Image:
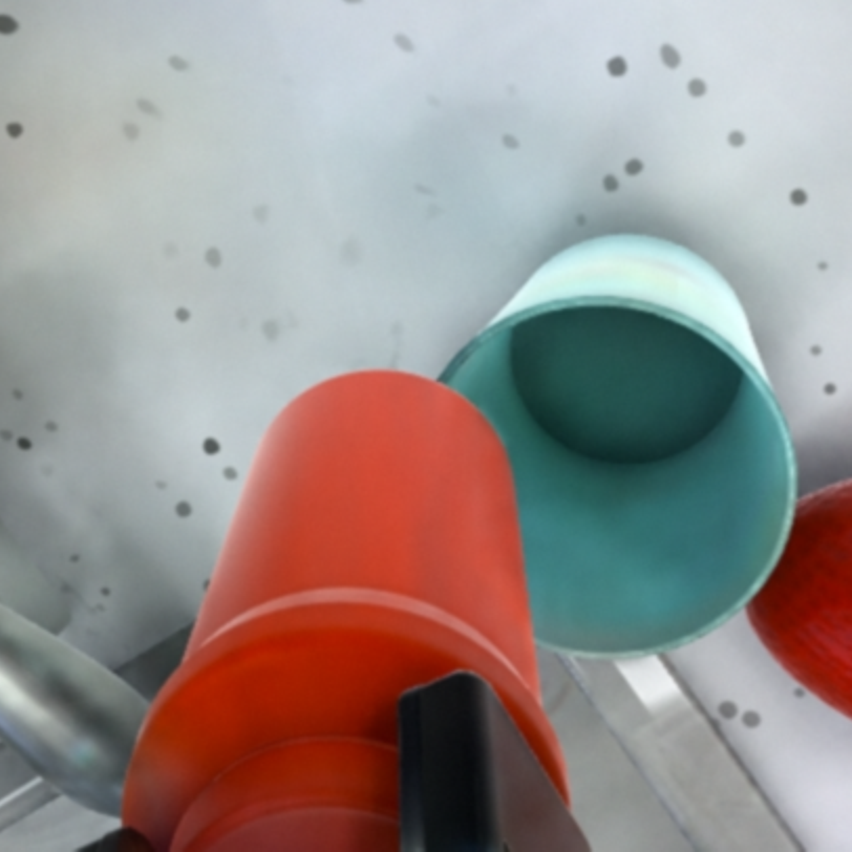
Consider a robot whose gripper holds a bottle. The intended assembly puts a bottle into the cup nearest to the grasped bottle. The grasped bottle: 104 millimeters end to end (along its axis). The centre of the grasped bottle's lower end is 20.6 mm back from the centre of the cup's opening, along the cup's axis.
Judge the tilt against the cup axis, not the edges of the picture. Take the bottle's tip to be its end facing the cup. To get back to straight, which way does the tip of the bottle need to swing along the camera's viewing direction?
Away from the camera
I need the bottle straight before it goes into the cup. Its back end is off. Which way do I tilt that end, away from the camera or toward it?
Toward the camera.
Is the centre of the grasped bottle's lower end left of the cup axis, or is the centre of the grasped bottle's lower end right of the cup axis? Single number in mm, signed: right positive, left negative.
-24
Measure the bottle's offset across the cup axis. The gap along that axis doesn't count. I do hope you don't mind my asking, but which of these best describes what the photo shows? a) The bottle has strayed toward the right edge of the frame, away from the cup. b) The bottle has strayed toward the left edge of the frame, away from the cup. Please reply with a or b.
b
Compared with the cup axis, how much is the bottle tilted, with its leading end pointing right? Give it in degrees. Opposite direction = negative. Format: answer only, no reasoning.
-8
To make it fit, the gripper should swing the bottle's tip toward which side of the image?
Right
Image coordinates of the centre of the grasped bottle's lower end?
(381, 489)
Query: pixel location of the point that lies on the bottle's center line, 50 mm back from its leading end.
(359, 694)
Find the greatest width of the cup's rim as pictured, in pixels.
370 px
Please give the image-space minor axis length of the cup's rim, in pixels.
342 px
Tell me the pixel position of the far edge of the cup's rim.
(536, 638)
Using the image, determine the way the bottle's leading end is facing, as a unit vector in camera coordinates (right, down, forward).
[0.11, -0.34, 0.93]
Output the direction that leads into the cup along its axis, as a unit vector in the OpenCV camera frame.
[0.24, -0.27, 0.93]
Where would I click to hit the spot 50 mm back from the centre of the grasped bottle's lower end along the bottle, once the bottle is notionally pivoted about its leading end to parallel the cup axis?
(290, 655)
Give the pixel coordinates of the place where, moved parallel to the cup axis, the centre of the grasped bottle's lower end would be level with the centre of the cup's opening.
(409, 438)
